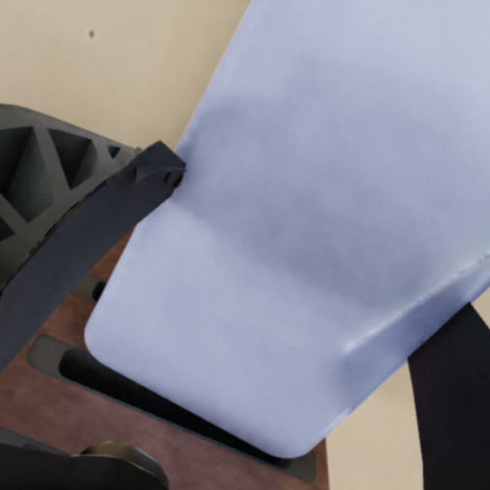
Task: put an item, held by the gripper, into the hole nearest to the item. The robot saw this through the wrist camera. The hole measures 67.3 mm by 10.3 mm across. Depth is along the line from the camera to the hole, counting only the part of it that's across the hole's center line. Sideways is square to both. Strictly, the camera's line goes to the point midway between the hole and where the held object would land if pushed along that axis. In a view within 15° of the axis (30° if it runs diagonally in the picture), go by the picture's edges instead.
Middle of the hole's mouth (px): [180, 410]
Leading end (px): [188, 401]
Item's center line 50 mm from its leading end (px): [289, 270]
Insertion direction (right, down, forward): [-0.44, 0.70, 0.56]
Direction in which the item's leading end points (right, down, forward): [-0.45, 0.66, 0.60]
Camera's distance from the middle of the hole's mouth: 15.7 cm
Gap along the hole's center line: 1.8 mm
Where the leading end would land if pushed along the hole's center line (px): [185, 405]

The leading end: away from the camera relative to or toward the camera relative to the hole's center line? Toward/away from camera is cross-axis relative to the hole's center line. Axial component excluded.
Away

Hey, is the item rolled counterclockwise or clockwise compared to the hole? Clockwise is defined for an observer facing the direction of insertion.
Clockwise

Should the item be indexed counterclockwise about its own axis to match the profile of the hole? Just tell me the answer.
Yes

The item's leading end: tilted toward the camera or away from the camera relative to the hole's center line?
Away

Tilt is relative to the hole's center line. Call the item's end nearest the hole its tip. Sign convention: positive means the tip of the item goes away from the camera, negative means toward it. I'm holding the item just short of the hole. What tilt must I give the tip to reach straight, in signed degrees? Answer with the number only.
-2.7
